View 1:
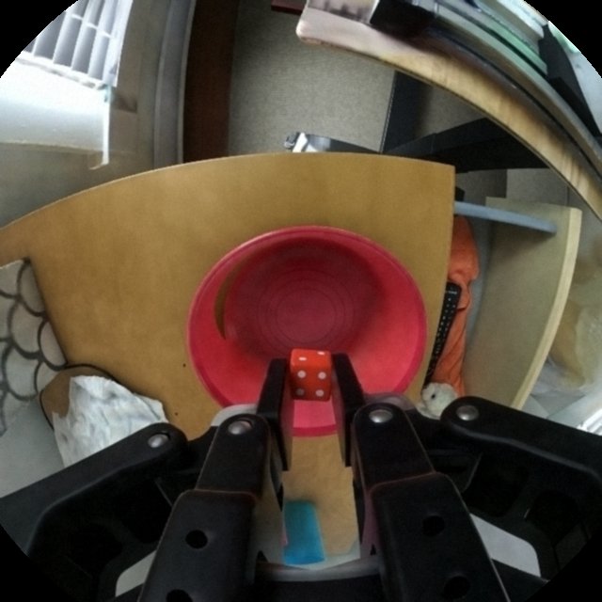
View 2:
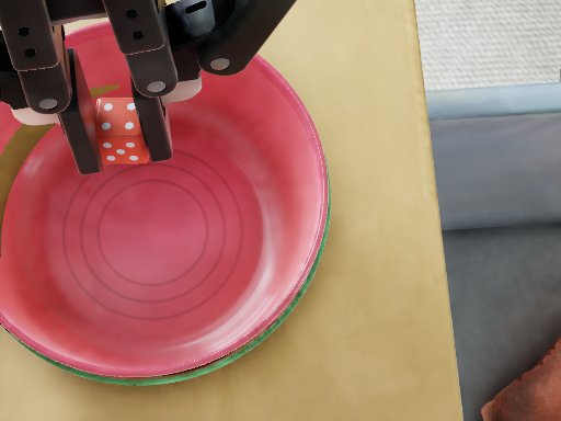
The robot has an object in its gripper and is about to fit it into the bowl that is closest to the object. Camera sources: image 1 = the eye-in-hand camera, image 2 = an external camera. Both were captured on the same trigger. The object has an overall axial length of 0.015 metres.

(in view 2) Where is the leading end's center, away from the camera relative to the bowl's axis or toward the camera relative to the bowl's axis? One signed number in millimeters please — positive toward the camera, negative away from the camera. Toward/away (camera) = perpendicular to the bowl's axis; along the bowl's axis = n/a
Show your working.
View 2: leading end at (126, 144), bowl at (138, 189)
View 1: leading end at (310, 366), bowl at (310, 357)
Let g be the gap along the axis, d the offset away from view 2's camera, and s the offset to the right in view 2
s ≈ 0.7 mm
In view 2 it looks 14.0 mm out along the axis: 0.35 g + 0.94 d = 14.0
In view 1 it looks 3.6 mm out along the axis: 0.57 g - 0.81 d - 0.14 s = 3.6
Solving: g = 18.1 mm, d = 8.2 mm
So: -8.2
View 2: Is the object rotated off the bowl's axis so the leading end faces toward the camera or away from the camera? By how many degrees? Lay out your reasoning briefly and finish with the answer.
If it were straight, the object would be seen about 22° from end-on
It's seen about 36° from end-on
Its back end leans 36 - 22 = 14° away from the camera, so its leading end points toward the camera
So: Toward, 14°
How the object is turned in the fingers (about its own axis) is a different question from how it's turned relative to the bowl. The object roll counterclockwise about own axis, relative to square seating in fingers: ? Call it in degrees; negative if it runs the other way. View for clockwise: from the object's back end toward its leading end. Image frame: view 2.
-10
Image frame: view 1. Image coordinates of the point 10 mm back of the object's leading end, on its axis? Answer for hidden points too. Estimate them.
(310, 377)
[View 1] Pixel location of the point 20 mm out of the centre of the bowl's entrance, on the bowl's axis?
(313, 384)
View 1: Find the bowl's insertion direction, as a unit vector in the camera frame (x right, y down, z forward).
[-0.03, -0.38, 0.93]
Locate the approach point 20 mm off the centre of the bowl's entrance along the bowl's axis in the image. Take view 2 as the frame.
(131, 167)
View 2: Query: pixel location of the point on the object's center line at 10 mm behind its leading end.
(121, 126)
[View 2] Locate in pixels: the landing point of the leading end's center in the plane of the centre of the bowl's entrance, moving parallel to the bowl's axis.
(133, 165)
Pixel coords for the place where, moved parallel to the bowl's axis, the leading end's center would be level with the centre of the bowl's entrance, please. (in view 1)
(307, 343)
